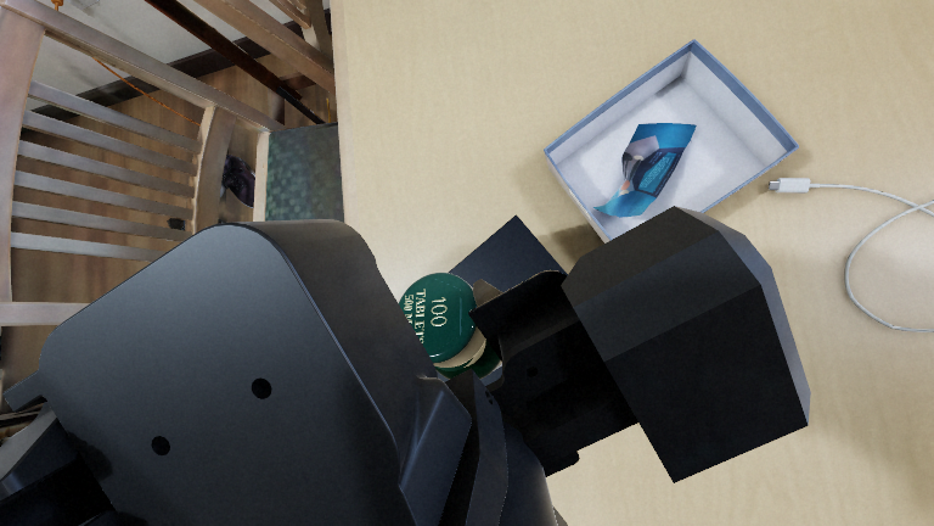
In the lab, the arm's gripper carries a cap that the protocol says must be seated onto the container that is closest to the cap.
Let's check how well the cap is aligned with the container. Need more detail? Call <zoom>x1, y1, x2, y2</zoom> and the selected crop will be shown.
<zoom>380, 270, 550, 440</zoom>
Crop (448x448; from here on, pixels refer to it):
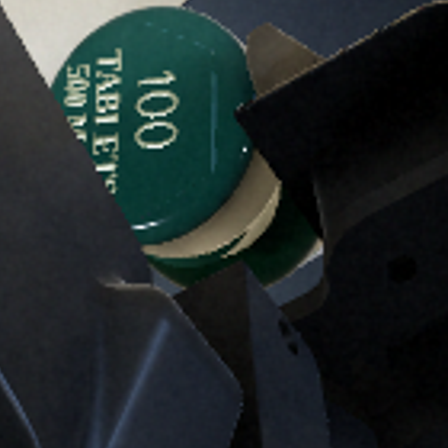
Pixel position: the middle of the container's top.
[184, 189]
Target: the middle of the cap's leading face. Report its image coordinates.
[185, 143]
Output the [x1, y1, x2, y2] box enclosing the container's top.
[113, 112, 257, 267]
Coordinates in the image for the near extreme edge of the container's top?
[257, 178]
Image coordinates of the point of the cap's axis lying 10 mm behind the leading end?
[161, 129]
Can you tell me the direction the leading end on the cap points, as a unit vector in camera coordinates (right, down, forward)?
[0.37, 0.34, 0.86]
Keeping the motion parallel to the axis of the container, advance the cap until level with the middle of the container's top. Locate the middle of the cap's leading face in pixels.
[233, 139]
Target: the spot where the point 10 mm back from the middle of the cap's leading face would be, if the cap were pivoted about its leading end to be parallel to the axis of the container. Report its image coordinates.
[166, 144]
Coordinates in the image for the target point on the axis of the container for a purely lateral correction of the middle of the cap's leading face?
[129, 200]
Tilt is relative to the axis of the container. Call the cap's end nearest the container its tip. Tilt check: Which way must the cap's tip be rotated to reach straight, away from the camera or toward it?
The tip must be rotated 4.6° away from the camera.
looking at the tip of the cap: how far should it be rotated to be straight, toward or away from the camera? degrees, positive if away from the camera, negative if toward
+4.6°
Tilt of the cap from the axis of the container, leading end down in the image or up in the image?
down
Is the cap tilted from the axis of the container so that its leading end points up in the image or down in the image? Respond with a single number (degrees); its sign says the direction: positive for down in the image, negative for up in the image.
14.8
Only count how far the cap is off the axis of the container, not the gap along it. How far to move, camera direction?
11.7 mm away from the camera.
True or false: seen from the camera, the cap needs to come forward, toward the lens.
False
